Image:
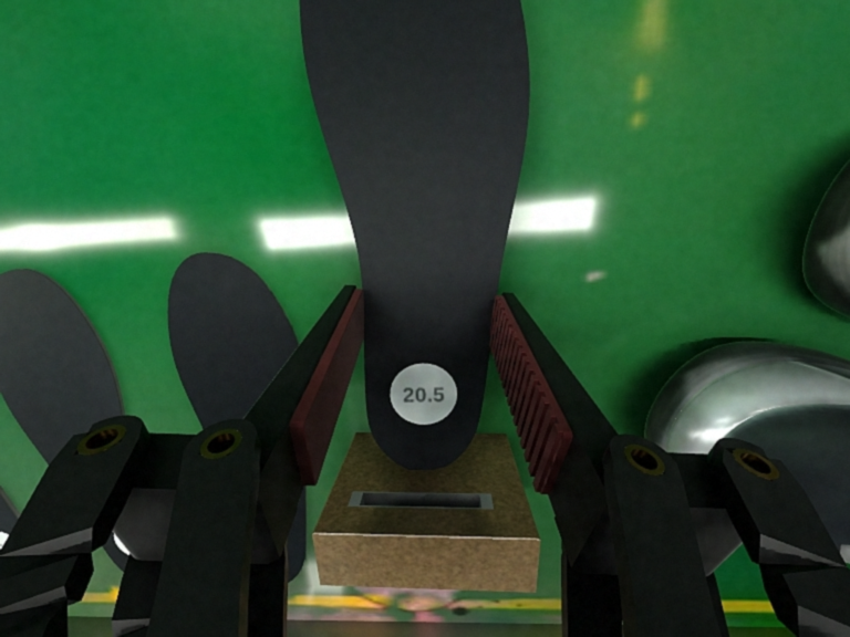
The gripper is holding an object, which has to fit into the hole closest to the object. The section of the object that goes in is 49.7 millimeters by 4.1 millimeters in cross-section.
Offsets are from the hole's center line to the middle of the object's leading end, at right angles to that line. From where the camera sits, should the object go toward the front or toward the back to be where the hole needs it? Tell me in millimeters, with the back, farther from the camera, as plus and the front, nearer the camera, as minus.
-16 mm
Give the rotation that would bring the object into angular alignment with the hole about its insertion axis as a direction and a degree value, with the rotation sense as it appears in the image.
clockwise 3 deg
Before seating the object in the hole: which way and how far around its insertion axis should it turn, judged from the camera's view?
clockwise 3°
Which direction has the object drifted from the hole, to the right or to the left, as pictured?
It has drifted to the right.
